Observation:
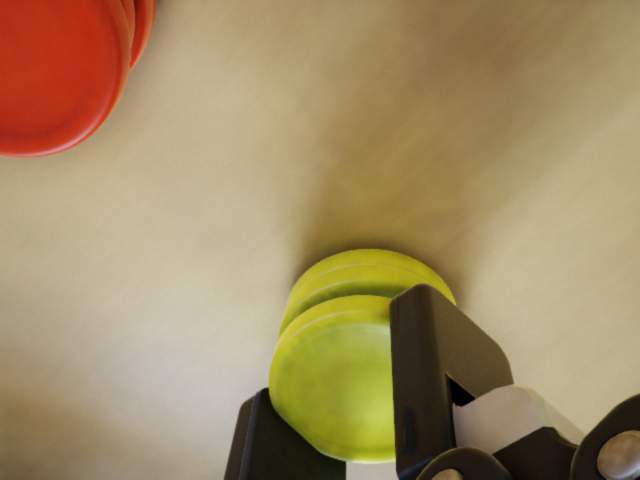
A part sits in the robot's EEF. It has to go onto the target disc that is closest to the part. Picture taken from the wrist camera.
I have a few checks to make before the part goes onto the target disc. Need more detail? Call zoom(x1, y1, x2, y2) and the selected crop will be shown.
zoom(190, 140, 530, 480)
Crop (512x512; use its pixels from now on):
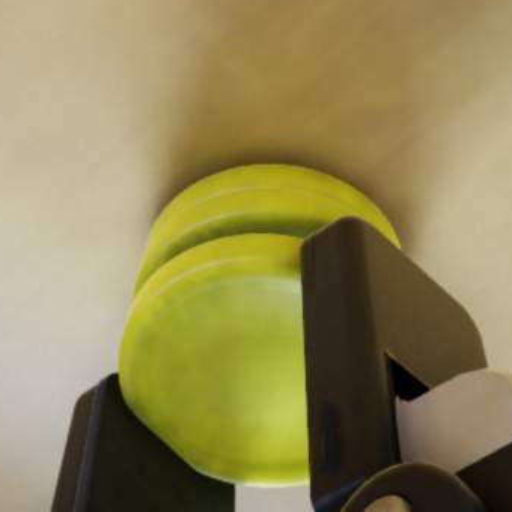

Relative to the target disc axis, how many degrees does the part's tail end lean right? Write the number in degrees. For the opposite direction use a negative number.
0

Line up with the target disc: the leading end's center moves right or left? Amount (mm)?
0 mm

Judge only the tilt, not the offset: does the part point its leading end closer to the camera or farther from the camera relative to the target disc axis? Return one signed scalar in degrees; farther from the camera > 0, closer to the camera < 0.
5

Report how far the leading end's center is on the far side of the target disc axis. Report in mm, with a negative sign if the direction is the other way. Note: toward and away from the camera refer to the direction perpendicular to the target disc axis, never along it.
0

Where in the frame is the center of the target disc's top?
[268, 325]

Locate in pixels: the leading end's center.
[264, 349]

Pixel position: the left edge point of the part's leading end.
[124, 340]

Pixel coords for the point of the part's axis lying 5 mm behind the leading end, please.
[263, 378]

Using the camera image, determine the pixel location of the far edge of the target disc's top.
[263, 424]

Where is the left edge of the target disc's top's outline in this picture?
[129, 317]

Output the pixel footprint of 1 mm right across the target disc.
8.8

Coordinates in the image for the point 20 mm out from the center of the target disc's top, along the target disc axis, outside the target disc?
[262, 460]

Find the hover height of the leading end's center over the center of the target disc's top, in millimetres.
4 mm

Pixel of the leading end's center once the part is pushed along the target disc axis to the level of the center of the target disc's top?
[266, 327]

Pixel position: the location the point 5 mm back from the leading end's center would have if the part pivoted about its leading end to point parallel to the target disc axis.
[263, 381]
